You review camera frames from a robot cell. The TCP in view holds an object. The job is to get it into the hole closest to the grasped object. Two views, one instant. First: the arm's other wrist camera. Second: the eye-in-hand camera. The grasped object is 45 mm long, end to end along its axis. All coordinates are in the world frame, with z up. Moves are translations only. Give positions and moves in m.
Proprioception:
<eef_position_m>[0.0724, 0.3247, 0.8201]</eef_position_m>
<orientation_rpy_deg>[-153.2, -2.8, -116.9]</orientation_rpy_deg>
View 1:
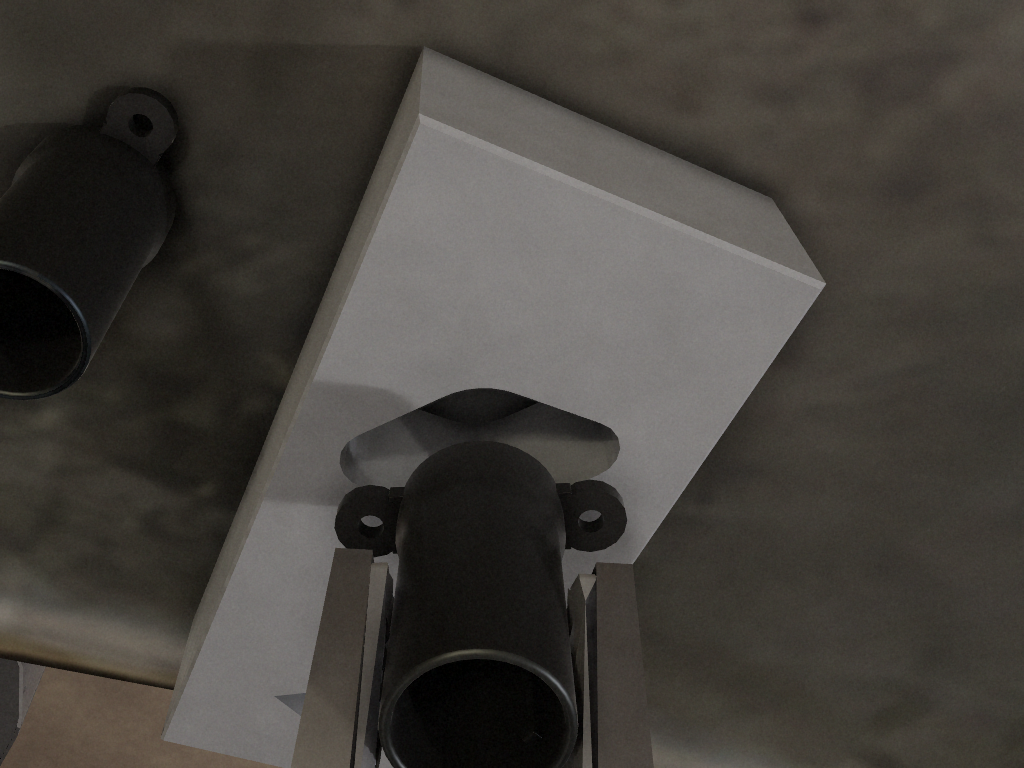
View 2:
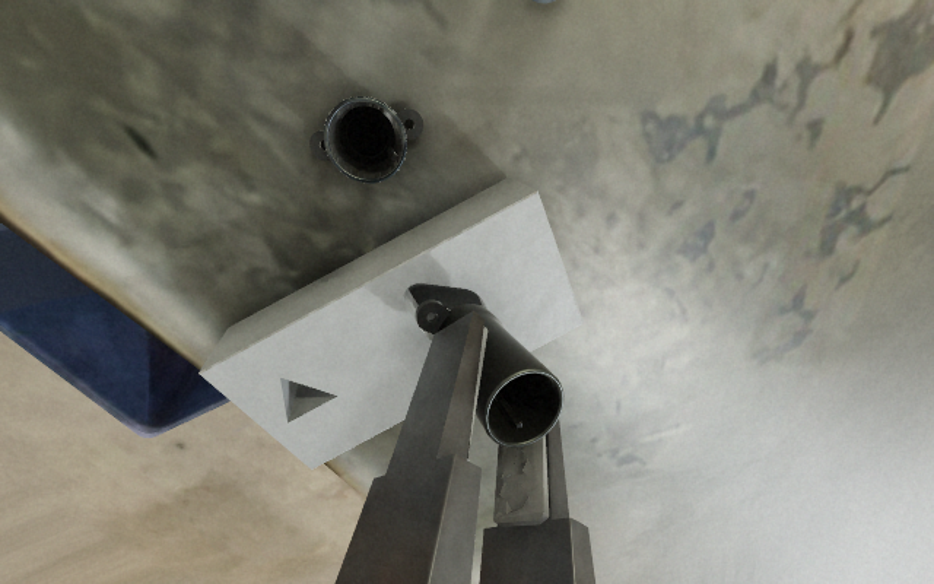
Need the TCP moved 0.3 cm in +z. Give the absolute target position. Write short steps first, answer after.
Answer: Now at [0.0724, 0.3247, 0.8201]
Move by [0.0000, 0.0000, 0.0030]
x: 0.0724 + 0.0000 = 0.0724
y: 0.3247 + 0.0000 = 0.3247
z: 0.8201 + 0.0030 = 0.8231
Answer: [0.0724, 0.3247, 0.8231]
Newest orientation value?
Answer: [-153.2, -2.8, -116.9]
